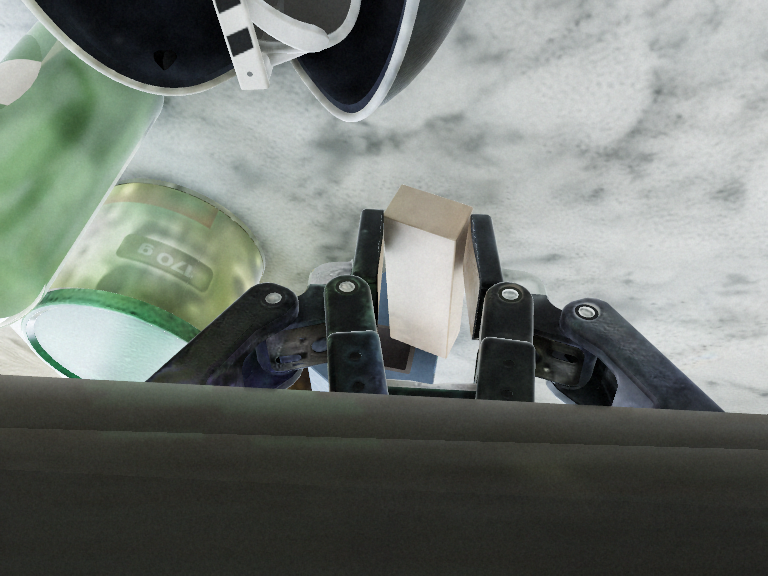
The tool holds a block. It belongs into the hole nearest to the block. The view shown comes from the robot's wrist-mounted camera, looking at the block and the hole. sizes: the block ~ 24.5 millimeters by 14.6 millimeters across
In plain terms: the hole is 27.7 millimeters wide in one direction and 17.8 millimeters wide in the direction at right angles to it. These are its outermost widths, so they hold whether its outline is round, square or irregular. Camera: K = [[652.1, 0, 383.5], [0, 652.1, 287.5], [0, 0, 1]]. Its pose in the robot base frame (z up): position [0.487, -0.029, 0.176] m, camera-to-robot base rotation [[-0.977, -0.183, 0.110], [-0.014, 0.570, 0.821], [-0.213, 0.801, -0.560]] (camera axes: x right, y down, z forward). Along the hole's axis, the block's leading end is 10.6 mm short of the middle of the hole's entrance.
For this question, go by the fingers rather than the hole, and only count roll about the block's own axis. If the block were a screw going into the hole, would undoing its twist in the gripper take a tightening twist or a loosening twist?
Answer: It would take a loosening twist of 23 degrees.
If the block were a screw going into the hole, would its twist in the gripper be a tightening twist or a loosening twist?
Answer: It would be a tightening twist of 23 degrees.
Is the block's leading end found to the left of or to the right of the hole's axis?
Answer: Right
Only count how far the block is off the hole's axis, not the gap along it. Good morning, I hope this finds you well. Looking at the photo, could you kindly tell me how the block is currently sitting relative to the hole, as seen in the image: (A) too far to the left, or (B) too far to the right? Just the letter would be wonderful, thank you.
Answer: B
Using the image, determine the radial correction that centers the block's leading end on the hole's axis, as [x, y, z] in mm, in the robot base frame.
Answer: [19.1, 0.0, 3.4]
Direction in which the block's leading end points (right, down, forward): [0.04, 0.56, 0.83]
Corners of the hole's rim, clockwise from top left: (349, 321), (413, 333), (405, 370), (339, 357)
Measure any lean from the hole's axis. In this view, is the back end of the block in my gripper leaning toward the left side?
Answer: Yes
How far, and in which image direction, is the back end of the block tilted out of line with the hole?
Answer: 3° to the left
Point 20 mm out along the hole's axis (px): (376, 319)
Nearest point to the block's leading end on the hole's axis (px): (376, 332)
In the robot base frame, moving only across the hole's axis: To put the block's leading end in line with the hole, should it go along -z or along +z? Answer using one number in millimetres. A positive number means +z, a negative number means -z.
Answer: +3
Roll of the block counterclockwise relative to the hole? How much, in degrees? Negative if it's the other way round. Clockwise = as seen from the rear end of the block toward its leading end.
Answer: -13
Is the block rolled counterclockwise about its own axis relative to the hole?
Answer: No
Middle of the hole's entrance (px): (376, 345)
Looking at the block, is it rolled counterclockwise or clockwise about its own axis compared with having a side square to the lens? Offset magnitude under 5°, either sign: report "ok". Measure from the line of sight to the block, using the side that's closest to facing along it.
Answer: Clockwise
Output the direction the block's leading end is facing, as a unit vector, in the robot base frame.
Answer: [-0.05, 1.00, -0.02]
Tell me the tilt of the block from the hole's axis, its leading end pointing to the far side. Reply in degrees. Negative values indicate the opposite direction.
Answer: +1
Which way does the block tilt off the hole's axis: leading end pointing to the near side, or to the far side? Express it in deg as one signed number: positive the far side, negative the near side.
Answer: +1
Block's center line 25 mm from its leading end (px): (425, 300)
